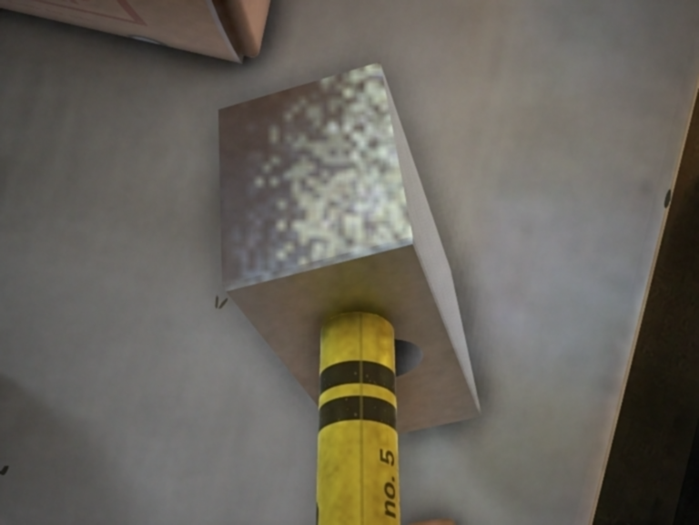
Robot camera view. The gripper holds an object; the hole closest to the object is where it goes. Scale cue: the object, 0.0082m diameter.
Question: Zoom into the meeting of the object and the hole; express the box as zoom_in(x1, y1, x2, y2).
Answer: zoom_in(100, 145, 480, 525)
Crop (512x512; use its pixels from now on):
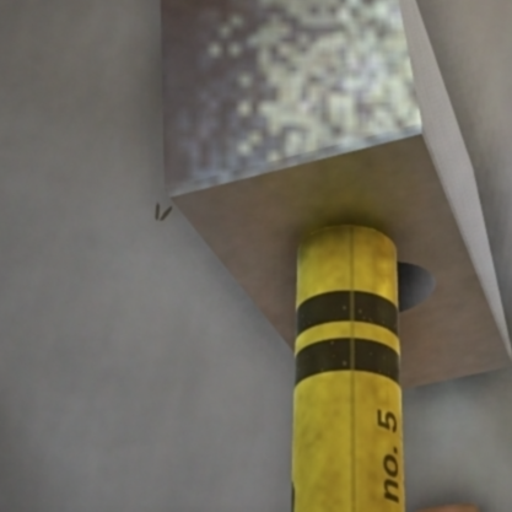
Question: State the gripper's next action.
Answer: Tilt the object's tail end 6° right, pivoting on its leading end. Move the object 0.2 cm right and 0.9 cm away from the camera. Then push it straight in.
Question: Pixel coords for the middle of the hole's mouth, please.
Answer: (377, 290)
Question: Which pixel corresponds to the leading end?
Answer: (347, 248)
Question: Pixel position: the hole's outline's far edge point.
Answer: (380, 316)
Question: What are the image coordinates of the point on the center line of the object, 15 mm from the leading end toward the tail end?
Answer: (347, 420)
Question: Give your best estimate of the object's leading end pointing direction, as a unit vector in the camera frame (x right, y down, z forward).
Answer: [0.00, -0.82, 0.57]
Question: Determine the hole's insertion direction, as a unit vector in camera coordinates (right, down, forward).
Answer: [-0.11, -0.82, 0.57]
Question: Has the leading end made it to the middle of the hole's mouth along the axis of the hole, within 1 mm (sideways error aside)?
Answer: yes
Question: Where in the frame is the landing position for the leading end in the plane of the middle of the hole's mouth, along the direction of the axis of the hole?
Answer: (346, 243)
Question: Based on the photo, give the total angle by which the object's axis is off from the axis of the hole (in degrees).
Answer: 6°
